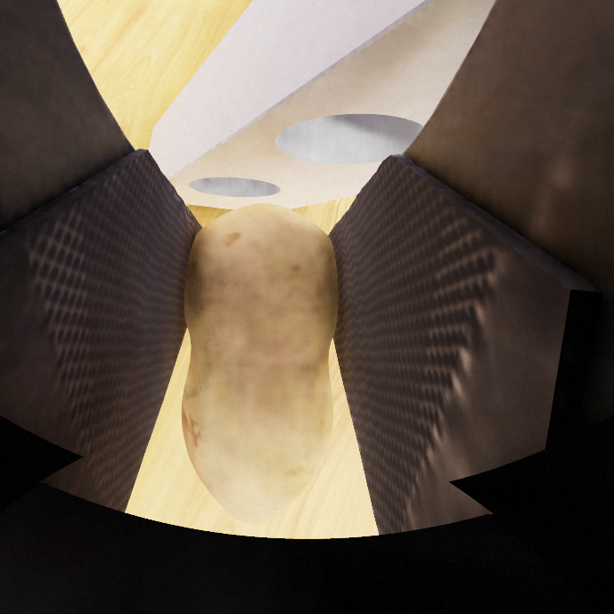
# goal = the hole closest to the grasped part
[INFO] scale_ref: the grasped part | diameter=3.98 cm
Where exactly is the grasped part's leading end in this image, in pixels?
(265, 204)
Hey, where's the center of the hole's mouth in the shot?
(349, 143)
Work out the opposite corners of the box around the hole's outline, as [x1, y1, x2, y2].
[275, 113, 429, 164]
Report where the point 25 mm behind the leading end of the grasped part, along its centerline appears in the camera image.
(261, 313)
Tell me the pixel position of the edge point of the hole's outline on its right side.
(426, 143)
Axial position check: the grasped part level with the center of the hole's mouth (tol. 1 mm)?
no
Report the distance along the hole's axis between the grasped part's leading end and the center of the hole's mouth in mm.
17 mm
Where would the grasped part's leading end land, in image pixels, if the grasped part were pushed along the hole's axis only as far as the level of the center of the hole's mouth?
(267, 143)
